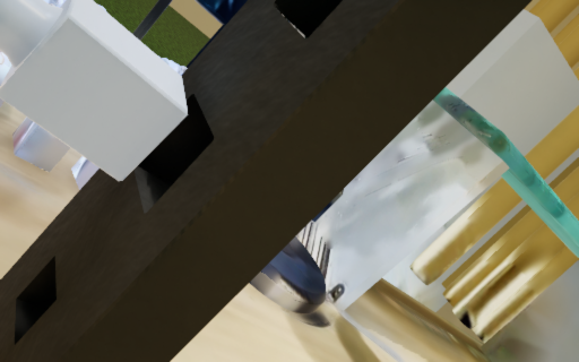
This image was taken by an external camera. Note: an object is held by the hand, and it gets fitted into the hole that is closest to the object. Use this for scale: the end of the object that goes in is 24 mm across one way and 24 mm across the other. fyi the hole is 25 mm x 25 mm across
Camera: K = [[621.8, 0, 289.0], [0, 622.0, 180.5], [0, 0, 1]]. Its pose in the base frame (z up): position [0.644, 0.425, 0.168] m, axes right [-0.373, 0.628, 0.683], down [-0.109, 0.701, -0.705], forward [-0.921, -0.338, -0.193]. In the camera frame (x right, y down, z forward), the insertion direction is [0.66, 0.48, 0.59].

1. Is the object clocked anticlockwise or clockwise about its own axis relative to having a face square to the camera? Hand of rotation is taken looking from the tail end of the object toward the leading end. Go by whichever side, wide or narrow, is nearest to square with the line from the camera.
Clockwise
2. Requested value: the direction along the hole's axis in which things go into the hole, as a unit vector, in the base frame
[-0.84, 0.55, 0.00]
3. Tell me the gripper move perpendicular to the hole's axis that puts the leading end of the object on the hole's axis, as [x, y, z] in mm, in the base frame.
[2.7, 4.1, -1.0]
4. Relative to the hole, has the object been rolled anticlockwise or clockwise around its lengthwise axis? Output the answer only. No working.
Clockwise
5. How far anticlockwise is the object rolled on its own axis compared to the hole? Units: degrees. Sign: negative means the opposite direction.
-2
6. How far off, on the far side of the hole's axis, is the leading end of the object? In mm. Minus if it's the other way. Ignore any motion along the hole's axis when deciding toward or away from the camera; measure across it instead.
4.3
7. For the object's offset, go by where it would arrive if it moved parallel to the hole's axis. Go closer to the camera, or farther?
Closer.
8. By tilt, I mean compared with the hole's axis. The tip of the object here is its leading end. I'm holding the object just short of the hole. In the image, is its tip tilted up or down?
Down
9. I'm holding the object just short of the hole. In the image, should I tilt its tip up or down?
Up
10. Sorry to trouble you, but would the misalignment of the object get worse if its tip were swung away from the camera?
No
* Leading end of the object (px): (153, 128)
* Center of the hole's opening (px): (170, 150)
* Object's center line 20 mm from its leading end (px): (86, 75)
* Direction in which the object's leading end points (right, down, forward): [0.67, 0.56, 0.48]
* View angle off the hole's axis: 65°
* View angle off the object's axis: 74°
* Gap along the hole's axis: 5.0 mm
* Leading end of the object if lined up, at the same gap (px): (154, 140)
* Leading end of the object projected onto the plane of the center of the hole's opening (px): (169, 138)
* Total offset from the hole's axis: 5.0 mm
